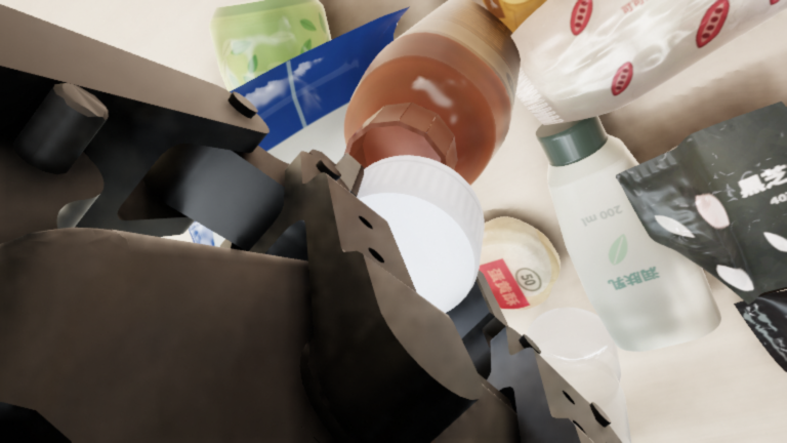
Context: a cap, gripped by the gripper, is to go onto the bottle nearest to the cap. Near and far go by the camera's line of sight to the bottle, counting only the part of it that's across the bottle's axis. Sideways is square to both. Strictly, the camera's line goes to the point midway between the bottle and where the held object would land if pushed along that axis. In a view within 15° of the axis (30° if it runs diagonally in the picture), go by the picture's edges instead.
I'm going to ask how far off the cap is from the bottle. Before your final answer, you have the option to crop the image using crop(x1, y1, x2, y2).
crop(260, 10, 590, 340)
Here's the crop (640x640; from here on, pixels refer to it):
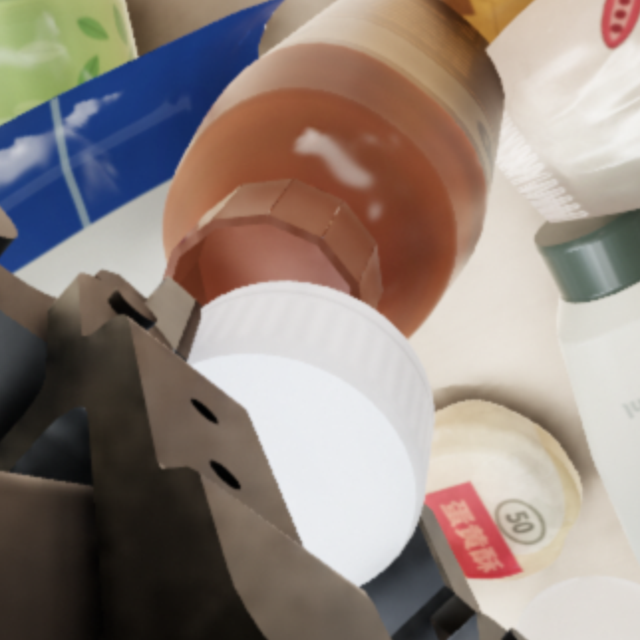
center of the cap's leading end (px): (296, 404)
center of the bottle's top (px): (259, 317)
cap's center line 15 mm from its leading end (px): (275, 461)
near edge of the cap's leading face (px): (357, 293)
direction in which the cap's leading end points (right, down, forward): [0.21, -0.49, 0.84]
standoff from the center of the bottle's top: 15 mm
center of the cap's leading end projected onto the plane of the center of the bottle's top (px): (318, 355)
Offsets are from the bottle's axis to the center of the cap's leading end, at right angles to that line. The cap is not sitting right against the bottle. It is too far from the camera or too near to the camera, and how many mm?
Too far from the camera, by 1 mm.
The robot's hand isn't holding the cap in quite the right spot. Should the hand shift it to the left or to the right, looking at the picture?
It should shift it to the left.
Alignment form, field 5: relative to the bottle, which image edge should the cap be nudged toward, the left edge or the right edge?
Left edge
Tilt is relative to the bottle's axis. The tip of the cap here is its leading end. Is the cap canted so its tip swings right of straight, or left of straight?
Left
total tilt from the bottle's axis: 2°
